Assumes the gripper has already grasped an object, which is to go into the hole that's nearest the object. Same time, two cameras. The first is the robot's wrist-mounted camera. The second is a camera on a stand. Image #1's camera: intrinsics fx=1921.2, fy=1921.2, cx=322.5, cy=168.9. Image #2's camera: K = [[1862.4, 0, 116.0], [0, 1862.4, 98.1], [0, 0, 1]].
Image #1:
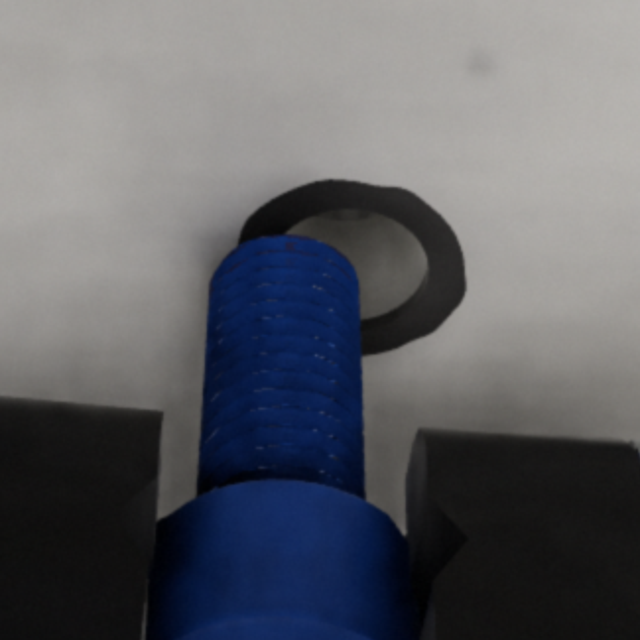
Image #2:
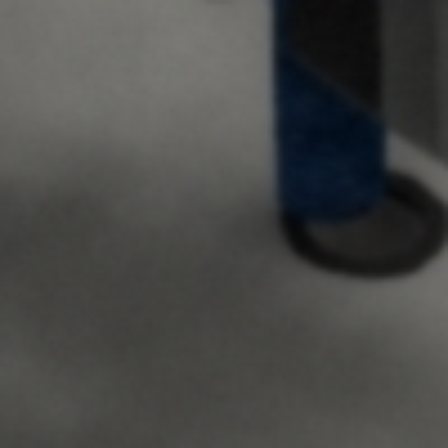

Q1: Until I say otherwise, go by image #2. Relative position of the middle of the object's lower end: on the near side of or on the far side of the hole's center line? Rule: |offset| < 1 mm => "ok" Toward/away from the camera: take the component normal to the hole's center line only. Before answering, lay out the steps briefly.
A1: Image #2: leading end at (330, 190), hole at (365, 221)
Image #1: leading end at (284, 285), hole at (348, 272)
Let g be the gap along the axis, d the offset away from image #2's camera, and s the offset to the right in image #2
s ≈ -2.6 mm
In image #2 it looks 2.3 mm out along the axis: 0.77 g + 0.64 d + 0.01 s = 2.3
In image #1 it looks 0.7 mm out along the axis: 0.64 g - 0.56 d - 0.52 s = 0.7
Solving: g = 1.1 mm, d = 2.4 mm
Answer: Far side

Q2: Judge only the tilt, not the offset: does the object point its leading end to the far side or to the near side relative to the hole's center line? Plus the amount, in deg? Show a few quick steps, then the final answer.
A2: If it were straight, the object would be seen about 51° from end-on
It's seen about 52° from end-on
Its tail end leans 52 - 51 = 1° to the far side, so its leading end points to the near side
Answer: 1° to the near side

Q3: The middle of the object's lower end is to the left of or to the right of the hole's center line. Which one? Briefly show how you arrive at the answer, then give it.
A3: Leading end at (330, 190), hole at (365, 221)
Gap along the axis ≈ 1.0 mm
Pushed straight in, it lands at (330, 200)
Its miss has a component of 34.6 px left
Scale that way ≈ 13.38 px/mm
Offset = 34.6 / 13.38 = 2.6 mm
Answer: Left
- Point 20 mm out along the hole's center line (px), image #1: (353, 547)
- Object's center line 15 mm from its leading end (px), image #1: (279, 486)
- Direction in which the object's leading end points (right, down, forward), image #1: [0.00, -0.60, 0.80]
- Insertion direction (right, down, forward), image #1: [0.00, -0.60, 0.80]
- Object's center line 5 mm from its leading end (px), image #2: (330, 137)
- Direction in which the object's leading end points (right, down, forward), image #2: [0.07, 0.81, 0.58]
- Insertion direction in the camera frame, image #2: [0.07, 0.81, 0.58]
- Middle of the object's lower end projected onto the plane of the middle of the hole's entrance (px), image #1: (284, 273)
